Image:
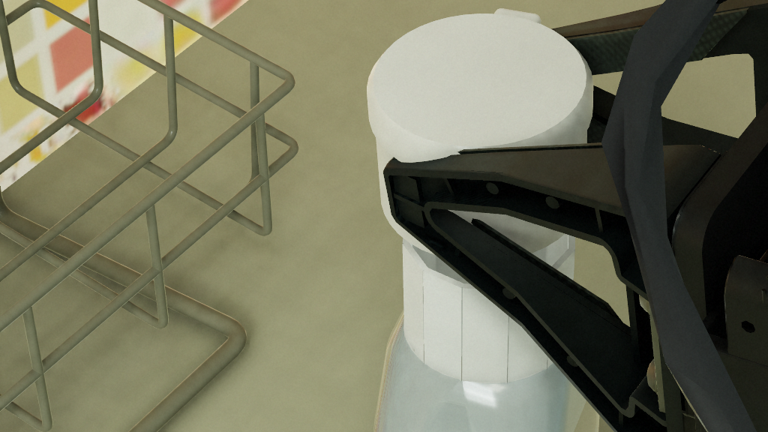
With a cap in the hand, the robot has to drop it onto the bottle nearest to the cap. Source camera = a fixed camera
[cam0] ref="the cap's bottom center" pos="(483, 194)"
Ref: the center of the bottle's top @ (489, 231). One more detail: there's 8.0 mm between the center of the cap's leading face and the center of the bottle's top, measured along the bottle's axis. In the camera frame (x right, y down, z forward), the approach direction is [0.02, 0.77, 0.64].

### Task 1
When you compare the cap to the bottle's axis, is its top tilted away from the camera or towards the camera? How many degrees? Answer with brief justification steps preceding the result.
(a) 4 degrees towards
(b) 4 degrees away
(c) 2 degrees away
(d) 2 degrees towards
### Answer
Bottom at (483, 194)
30 mm back along its center line: (479, 81)
If it were straight, that would be at (484, 77)
The difference has a component of 3.7 px towards the camera
At about 3.0 px/mm, that's 3.7 / 3.0 = 1.2 mm
Its top leans asin(1.2 / 30) = 2° that way, so its bottom points away from the camera
Final answer: d

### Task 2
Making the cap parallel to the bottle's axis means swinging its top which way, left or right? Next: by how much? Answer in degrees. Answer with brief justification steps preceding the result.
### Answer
Bottom at (483, 194)
30 mm back along its center line: (479, 81)
If it were straight, that would be at (484, 77)
The difference has a component of 5.2 px left
At about 5.07 px/mm, that's 5.2 / 5.07 = 1.0 mm
Its top leans asin(1.0 / 30) = 2° that way, so its bottom points right
Final answer: right, 2 degrees

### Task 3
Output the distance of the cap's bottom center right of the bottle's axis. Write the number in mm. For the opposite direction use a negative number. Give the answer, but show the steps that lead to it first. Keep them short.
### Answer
Bottom at (483, 194), bottle at (489, 231)
Gap along the axis ≈ 8.0 mm
Pushed straight on, it lands at (482, 224)
Its miss has a component of 6.4 px left
Scale that way ≈ 4.78 px/mm
Offset = 6.4 / 4.78 = 1.3 mm
Final answer: -1.3

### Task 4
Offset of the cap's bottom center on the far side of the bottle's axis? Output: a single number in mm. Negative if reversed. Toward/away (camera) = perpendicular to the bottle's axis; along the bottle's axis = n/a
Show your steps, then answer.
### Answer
Bottom at (483, 194), bottle at (489, 231)
Gap along the axis ≈ 8.0 mm
Pushed straight on, it lands at (482, 224)
Its miss has a component of 7.4 px away from the camera
Scale that way ≈ 3.1 px/mm
Offset = 7.4 / 3.1 = 2.4 mm
Final answer: +2.4
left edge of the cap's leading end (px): (380, 196)
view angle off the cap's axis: 48 degrees
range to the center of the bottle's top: 42.1 cm
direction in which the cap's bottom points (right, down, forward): [0.06, 0.74, 0.67]
